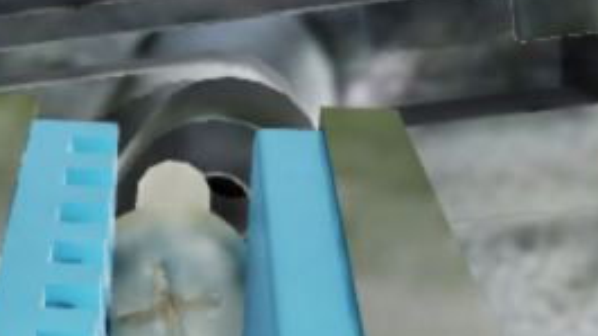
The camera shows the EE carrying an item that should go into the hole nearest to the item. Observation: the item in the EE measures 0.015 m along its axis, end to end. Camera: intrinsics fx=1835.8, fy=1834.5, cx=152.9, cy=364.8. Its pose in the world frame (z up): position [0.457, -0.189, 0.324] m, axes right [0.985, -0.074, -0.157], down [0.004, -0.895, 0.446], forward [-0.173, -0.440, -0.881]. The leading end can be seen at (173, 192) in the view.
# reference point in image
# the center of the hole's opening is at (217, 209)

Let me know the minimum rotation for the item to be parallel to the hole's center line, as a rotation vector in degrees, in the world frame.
[0, -8, 0]
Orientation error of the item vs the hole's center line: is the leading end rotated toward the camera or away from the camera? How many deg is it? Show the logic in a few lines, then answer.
If it were straight, the item would be seen about 23° from end-on
It's seen about 21° from end-on
Its tail end leans 23 - 21 = 2° toward the camera, so its leading end points away from the camera
Final answer: away, 2°
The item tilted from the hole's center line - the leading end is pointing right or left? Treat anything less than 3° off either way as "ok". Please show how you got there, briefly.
Leading end at (173, 192)
10 mm back along its center line: (170, 265)
If it were straight, that would be at (143, 266)
The difference has a component of 25.1 px right
At about 20.27 px/mm, that's 25.1 / 20.27 = 1.2 mm
Its tail end leans asin(1.2 / 10) = 7° that way, so its leading end points left
Final answer: left
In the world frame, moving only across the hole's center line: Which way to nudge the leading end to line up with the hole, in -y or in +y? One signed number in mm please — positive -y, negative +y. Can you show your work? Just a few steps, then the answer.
Move right ≈ 2.7 mm, along [0.92, -0.38, 0.00]
Move away from the camera ≈ 3.6 mm, along [-0.38, -0.92, 0.00]
y: 2.7 × -0.38 + 3.6 × -0.92 = -4.3 mm
Final answer: 4.3
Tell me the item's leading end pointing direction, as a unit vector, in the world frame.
[-0.13, 0.00, -0.99]
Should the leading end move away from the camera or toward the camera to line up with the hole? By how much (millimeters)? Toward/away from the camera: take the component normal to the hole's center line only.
away, 3.6 mm
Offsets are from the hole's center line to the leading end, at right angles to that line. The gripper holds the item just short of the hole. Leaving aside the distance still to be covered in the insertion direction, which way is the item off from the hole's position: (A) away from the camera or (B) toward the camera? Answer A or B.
B
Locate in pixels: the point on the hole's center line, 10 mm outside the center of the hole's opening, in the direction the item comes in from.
(194, 277)
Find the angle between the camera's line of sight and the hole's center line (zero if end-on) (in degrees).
23°
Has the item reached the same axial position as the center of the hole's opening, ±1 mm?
no
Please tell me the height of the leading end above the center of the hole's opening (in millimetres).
8.3 mm
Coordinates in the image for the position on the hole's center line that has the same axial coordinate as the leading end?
(198, 265)
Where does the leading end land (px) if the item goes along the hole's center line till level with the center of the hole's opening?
(194, 140)
